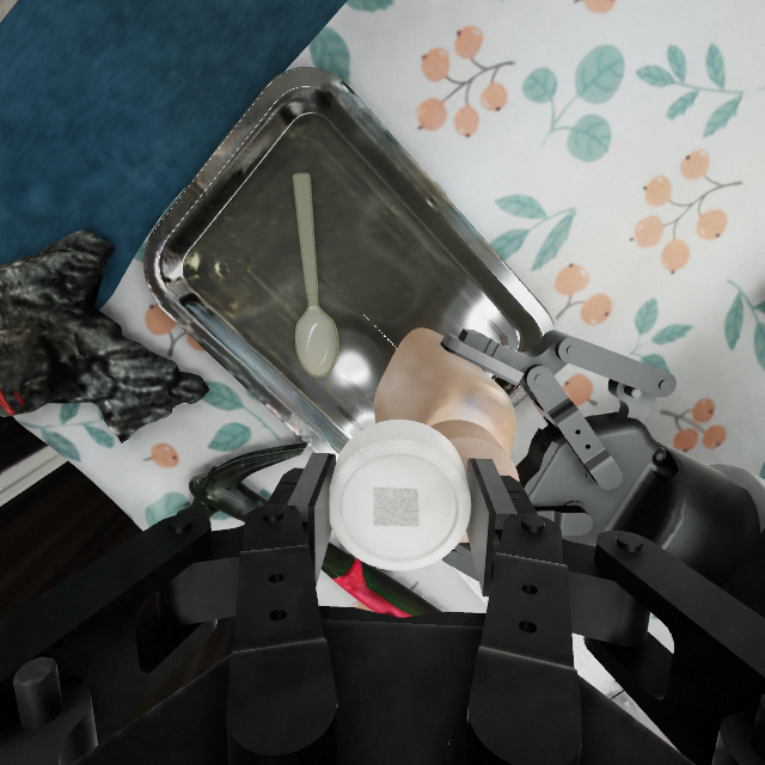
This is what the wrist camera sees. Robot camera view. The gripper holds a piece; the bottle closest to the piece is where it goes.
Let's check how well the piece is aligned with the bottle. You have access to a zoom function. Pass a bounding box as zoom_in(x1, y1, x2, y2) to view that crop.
zoom_in(200, 200, 650, 650)
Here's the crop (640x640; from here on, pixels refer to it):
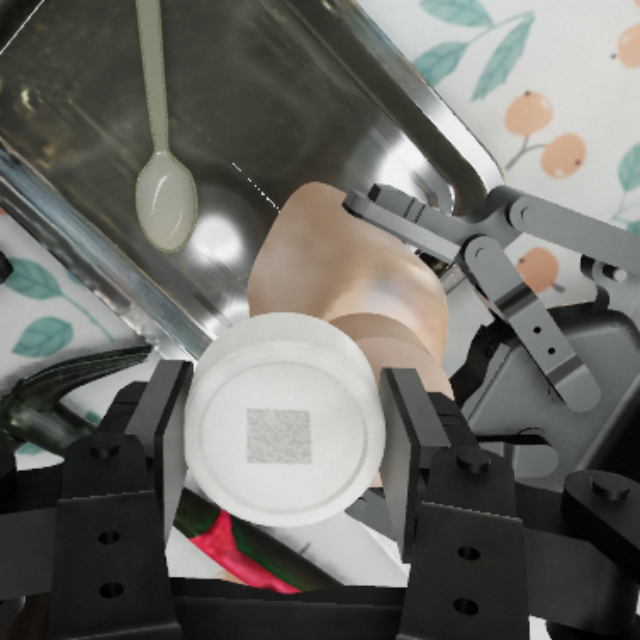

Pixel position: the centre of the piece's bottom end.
(283, 400)

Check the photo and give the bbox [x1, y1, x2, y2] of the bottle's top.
[294, 337, 454, 486]

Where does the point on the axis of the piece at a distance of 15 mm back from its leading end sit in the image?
(282, 433)

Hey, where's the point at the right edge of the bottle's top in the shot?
(453, 392)

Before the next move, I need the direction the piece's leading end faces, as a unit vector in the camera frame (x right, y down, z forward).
[0.03, -0.25, 0.97]

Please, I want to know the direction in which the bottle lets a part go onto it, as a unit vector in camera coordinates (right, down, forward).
[-0.03, -0.23, 0.97]

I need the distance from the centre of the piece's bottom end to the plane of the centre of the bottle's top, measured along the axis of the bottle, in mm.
2.9 mm

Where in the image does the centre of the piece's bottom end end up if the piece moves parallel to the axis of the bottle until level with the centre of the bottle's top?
(282, 395)

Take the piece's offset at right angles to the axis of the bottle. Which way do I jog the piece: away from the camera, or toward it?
away

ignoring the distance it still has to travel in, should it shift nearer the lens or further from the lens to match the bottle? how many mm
further from the lens, 10.8 mm

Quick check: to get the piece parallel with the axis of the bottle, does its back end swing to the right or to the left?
right

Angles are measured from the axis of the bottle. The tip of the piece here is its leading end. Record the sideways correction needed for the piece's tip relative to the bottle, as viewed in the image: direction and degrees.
Left, 4°

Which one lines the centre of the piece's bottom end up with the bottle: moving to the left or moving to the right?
right
